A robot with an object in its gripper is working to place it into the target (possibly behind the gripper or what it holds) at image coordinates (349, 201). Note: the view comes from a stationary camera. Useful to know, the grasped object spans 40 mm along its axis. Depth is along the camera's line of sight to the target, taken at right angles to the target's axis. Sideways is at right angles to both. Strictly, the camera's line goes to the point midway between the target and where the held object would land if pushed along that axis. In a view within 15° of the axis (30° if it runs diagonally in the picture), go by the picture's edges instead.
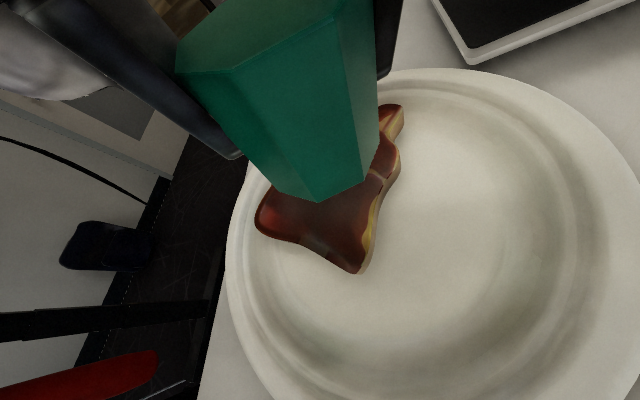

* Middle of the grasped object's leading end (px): (320, 153)
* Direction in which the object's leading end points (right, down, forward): [0.29, 0.46, 0.84]
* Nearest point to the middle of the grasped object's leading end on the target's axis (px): (327, 175)
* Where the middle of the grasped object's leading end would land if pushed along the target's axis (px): (343, 182)
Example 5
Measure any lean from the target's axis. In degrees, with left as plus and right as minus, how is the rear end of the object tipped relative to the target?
-10.5°
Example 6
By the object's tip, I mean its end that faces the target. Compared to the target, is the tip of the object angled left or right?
Left.
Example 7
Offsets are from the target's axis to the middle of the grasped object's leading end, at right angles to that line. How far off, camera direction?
9.8 mm too far from the camera.
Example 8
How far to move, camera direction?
9.8 mm toward the camera.
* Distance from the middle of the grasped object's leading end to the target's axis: 10.3 mm
